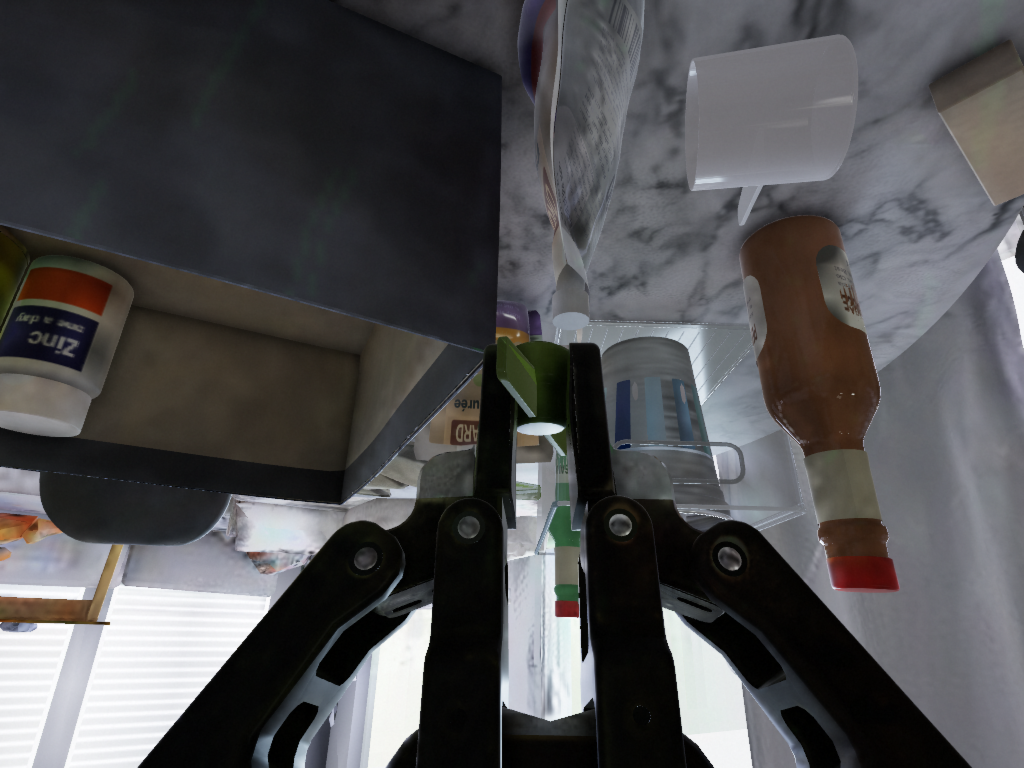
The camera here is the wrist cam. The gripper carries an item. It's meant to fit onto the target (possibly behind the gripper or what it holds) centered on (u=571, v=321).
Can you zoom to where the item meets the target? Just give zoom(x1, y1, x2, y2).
zoom(460, 260, 640, 440)
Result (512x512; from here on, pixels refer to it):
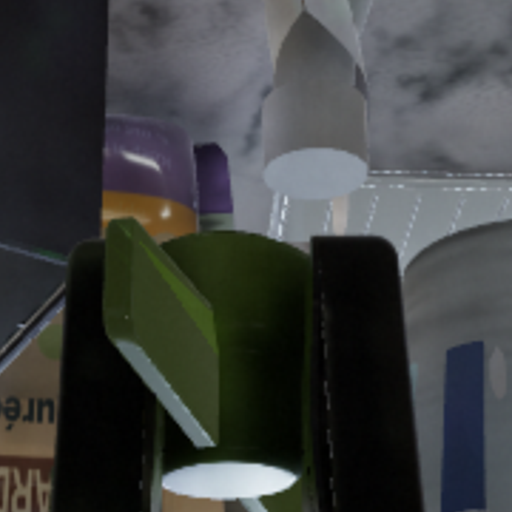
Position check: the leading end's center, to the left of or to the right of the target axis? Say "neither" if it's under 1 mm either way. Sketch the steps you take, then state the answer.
Leading end at (221, 260), target at (316, 175)
Gap along the axis ≈ 10.7 mm
Pushed straight on, it lands at (222, 155)
Its miss has a component of 93.3 px left
Scale that way ≈ 10.85 px/mm
Offset = 93.3 / 10.85 = 8.6 mm
Answer: left
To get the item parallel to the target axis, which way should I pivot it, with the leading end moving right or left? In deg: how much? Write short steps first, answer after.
Leading end at (221, 260)
20 mm back along its center line: (223, 476)
If it were straight, that would be at (219, 473)
The difference has a component of 3.4 px right
At about 11.87 px/mm, that's 3.4 / 11.87 = 0.3 mm
Its tail end leans asin(0.3 / 20) = 1° that way, so its leading end points left
Answer: 1° right
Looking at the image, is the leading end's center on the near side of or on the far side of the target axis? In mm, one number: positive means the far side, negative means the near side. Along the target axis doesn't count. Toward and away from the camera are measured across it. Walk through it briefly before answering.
Leading end at (221, 260), target at (316, 175)
Gap along the axis ≈ 10.7 mm
Pushed straight on, it lands at (222, 155)
Its miss has a component of 21.2 px to the near side
Scale that way ≈ 5.38 px/mm
Offset = 21.2 / 5.38 = 3.9 mm
Answer: -3.9
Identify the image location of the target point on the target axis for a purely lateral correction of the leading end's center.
(317, 278)
